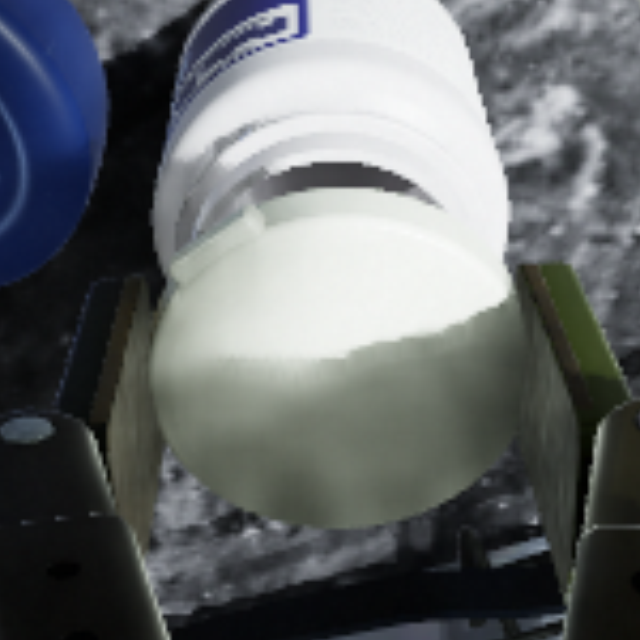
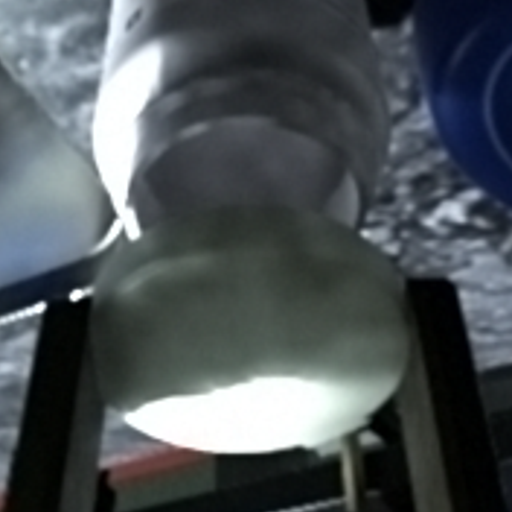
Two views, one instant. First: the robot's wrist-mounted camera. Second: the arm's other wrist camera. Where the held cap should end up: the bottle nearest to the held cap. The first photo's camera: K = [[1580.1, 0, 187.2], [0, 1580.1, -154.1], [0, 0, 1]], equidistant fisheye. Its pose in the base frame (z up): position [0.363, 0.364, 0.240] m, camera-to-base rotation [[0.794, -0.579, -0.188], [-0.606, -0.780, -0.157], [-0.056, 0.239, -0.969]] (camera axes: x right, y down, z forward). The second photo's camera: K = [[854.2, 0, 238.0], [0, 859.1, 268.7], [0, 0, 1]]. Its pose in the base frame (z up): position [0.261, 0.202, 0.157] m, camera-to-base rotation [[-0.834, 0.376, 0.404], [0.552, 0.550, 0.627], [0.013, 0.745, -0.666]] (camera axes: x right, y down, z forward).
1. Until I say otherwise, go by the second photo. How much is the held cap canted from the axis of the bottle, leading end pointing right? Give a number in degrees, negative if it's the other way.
-0.8
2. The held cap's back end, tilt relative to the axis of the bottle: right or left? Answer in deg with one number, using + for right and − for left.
0.8
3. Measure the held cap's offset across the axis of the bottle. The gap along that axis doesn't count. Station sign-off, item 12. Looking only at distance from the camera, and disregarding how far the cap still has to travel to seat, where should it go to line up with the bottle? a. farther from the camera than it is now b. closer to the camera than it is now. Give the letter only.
b
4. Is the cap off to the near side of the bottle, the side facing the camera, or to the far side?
far
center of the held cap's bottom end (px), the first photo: (339, 349)
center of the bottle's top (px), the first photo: (333, 281)
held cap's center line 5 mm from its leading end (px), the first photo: (340, 373)
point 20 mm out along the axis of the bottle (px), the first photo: (338, 365)
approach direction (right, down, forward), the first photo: [0.06, -0.24, 0.97]
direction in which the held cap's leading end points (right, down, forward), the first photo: [0.07, -0.28, 0.96]
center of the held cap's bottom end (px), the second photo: (247, 319)
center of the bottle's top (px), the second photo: (246, 214)
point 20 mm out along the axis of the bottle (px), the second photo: (248, 318)
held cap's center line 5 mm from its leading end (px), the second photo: (248, 348)
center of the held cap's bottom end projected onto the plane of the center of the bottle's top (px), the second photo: (244, 222)
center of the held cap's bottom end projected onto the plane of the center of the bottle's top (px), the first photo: (335, 270)
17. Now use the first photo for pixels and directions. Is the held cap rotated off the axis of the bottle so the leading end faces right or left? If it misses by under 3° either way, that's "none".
none
